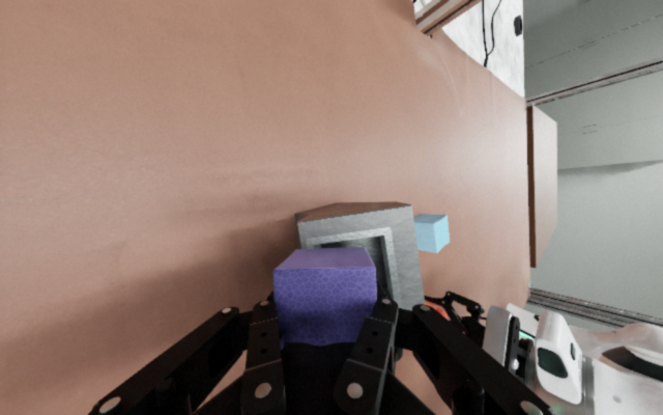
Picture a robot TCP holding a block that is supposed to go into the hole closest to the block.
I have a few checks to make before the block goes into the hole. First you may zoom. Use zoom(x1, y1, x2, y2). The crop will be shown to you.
zoom(250, 180, 440, 370)
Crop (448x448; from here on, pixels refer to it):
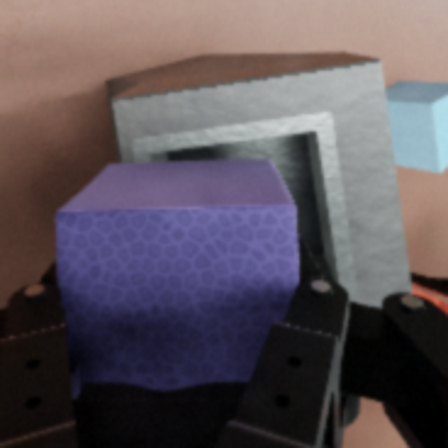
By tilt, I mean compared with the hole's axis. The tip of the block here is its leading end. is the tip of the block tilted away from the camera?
yes
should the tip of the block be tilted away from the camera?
no
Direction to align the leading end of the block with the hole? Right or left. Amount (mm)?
19 mm right
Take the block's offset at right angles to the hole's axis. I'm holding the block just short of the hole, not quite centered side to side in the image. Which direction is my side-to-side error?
Leftward.
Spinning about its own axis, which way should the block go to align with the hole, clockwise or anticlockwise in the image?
It should go anticlockwise.
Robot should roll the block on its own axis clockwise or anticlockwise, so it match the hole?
anticlockwise
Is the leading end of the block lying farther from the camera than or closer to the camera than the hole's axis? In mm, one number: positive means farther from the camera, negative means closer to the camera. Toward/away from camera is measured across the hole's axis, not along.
+8
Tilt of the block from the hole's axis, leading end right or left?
Left
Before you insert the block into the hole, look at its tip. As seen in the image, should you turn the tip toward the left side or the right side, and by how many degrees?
The right side, 2 degrees
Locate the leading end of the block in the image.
[191, 243]
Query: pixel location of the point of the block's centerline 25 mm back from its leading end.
[187, 271]
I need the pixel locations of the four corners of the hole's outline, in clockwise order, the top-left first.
[149, 153], [317, 130], [341, 297], [175, 313]
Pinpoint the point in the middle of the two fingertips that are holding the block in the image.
[188, 244]
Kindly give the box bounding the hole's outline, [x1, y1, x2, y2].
[149, 130, 341, 313]
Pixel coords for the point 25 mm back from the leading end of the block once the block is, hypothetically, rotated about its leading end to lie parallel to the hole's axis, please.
[183, 278]
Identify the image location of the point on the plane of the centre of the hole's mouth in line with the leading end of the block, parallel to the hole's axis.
[192, 238]
